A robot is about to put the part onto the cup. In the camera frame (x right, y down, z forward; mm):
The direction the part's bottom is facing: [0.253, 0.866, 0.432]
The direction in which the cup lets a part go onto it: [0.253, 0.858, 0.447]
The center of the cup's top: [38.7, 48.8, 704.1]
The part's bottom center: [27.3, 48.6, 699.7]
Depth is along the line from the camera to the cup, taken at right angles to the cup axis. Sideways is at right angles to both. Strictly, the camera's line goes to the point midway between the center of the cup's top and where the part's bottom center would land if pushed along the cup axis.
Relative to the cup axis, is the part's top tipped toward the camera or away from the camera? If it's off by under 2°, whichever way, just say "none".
none
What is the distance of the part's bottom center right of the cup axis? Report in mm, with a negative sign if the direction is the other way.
-10.8
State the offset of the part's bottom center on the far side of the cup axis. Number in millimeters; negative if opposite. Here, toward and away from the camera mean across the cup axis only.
-2.8
